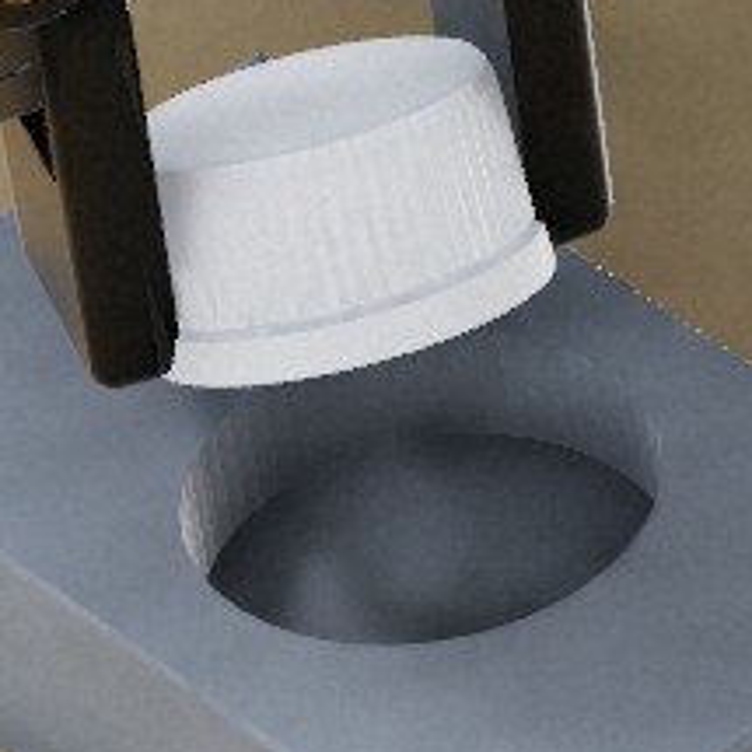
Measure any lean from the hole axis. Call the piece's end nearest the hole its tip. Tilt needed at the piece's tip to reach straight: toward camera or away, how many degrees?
Away, 24°
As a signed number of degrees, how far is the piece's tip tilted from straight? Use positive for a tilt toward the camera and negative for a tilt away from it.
+24°
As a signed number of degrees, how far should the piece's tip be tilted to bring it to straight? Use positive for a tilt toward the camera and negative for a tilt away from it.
-24°
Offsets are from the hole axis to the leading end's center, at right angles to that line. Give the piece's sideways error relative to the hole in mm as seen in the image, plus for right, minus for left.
-3 mm
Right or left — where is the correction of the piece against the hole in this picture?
Right
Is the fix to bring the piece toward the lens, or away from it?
Toward the lens, 7 mm.
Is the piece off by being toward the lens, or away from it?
Away from the lens, 7 mm.
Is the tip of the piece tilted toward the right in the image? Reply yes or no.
yes
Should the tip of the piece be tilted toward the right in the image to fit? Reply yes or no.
no
